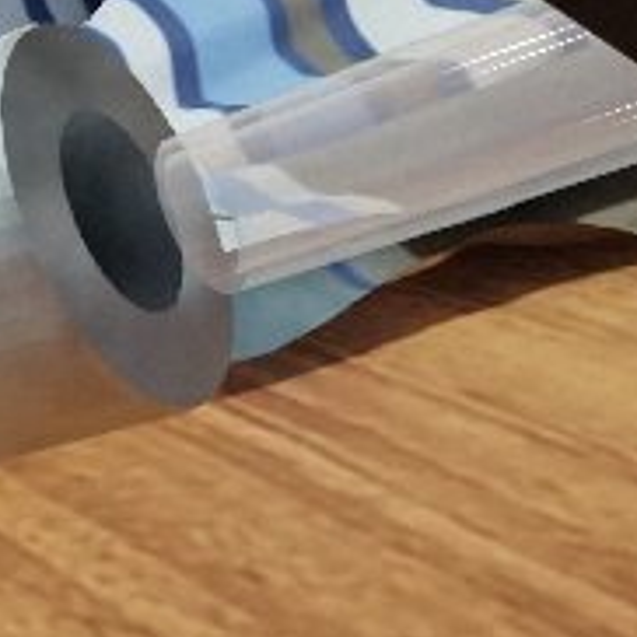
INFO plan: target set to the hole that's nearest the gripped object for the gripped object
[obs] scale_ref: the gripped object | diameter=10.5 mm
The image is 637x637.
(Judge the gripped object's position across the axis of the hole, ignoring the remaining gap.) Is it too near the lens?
No
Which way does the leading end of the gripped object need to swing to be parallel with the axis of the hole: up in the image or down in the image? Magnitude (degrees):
0°
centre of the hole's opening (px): [123, 208]
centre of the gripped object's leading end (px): [201, 215]
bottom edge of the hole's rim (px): [166, 311]
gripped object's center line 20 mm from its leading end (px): [537, 95]
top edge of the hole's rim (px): [81, 108]
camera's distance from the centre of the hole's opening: 10.5 cm
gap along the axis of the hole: 2 mm
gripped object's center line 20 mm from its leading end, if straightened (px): [538, 98]
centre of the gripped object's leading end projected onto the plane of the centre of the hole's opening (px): [168, 226]
